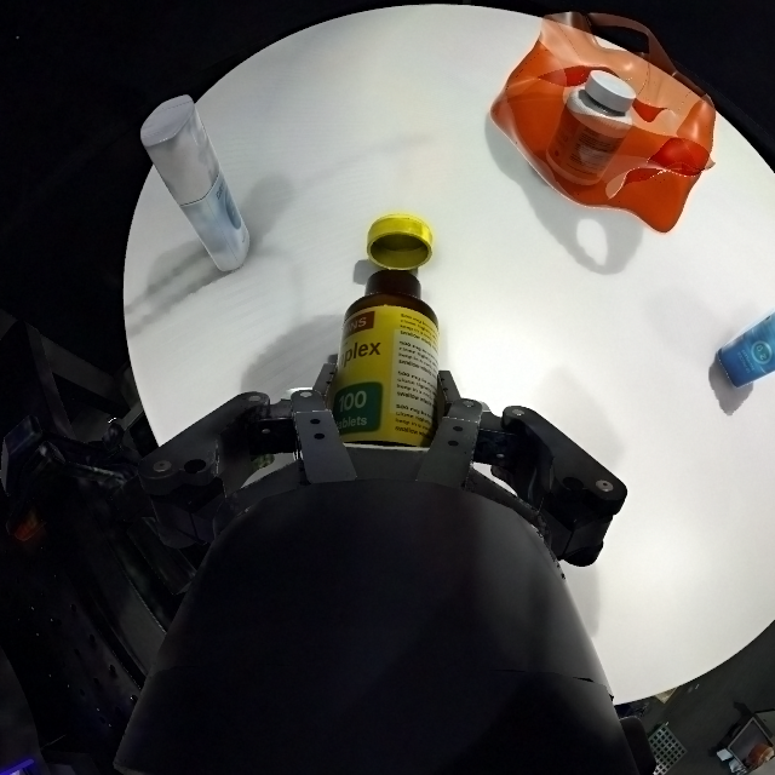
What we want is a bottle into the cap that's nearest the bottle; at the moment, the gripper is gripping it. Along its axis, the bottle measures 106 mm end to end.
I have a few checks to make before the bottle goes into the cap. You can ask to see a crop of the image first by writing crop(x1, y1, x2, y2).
crop(240, 180, 610, 550)
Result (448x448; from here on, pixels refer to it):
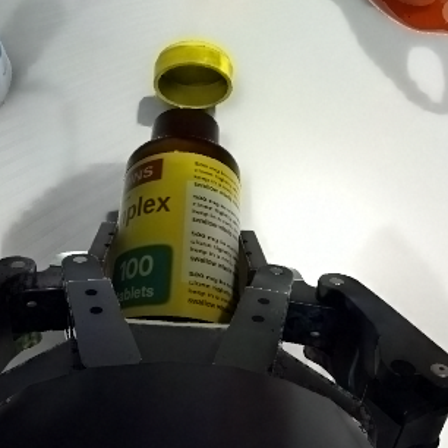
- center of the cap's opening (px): (192, 86)
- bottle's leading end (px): (185, 131)
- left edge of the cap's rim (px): (157, 85)
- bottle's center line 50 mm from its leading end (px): (179, 223)
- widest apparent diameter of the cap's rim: 70 px
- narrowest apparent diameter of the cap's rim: 41 px
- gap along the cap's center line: 29.0 mm
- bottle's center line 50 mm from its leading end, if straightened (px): (179, 233)
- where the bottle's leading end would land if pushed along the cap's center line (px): (188, 81)
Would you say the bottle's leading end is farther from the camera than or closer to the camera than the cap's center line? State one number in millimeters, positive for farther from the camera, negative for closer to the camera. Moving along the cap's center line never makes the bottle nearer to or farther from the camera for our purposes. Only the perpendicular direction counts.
-4.6
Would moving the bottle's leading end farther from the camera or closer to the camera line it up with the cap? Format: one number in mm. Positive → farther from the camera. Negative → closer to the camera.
4.6
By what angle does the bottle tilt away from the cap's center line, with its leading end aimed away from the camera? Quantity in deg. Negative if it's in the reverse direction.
11
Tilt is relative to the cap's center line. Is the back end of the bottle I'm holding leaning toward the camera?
Yes.
